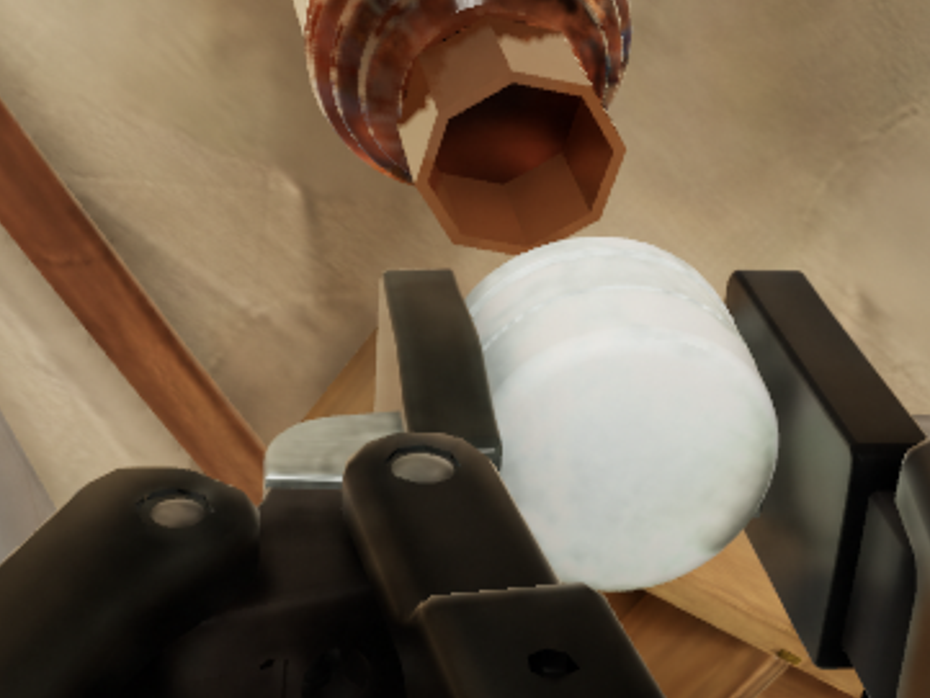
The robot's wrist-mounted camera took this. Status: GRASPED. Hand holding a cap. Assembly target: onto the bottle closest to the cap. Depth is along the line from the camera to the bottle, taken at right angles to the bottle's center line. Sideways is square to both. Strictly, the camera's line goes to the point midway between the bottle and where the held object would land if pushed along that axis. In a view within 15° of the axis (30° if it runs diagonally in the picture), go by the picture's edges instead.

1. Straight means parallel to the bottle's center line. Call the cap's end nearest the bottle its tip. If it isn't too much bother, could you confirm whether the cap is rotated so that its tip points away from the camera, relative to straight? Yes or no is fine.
Yes

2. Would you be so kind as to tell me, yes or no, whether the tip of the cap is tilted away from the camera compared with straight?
Yes

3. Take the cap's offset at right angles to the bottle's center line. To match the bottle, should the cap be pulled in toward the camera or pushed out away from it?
Pulled in

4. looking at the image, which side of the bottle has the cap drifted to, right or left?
left

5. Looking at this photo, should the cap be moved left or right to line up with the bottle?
It should be moved right.
